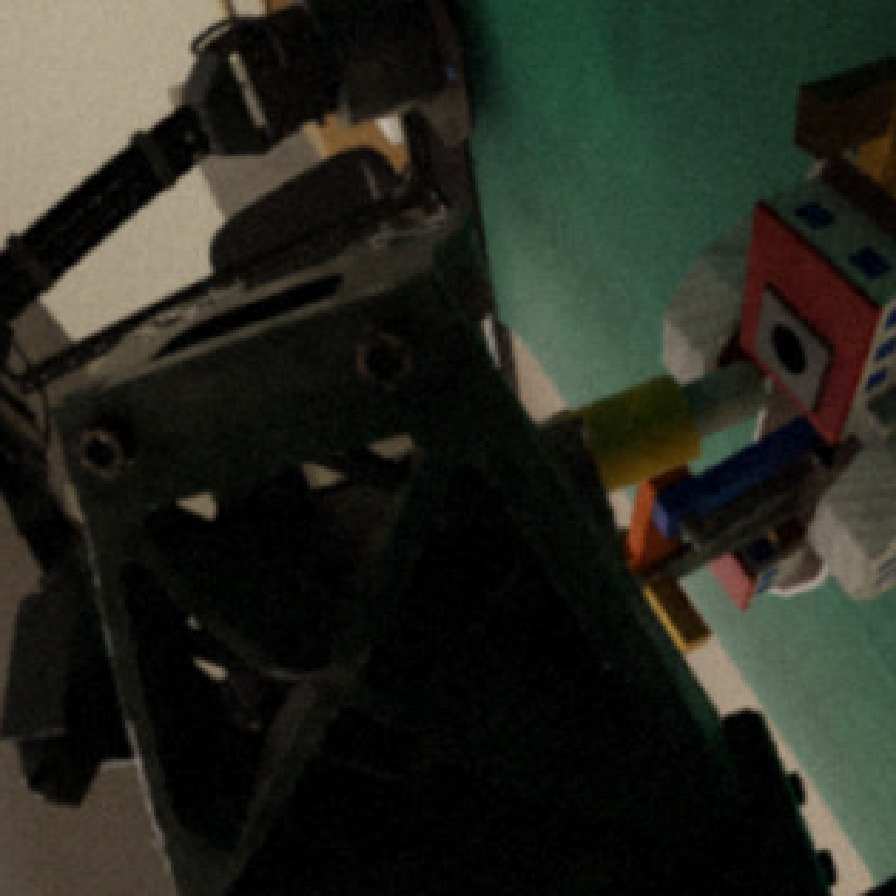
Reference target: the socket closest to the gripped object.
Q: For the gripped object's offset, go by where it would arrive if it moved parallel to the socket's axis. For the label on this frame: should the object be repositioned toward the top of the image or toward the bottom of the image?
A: Top
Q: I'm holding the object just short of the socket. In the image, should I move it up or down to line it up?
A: up
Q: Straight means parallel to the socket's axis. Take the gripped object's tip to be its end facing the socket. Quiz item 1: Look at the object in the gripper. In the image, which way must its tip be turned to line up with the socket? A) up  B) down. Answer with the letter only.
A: A
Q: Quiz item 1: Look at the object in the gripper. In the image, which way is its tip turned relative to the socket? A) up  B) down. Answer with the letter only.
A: B
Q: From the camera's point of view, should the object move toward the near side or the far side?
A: Toward the far side.
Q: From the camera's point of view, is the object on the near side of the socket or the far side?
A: The near side.
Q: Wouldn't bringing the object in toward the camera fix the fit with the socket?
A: No
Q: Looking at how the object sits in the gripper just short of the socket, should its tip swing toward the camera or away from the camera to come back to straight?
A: Its tip should swing 8° away from the camera.
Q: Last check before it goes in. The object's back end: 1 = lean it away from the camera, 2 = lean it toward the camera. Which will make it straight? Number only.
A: 2
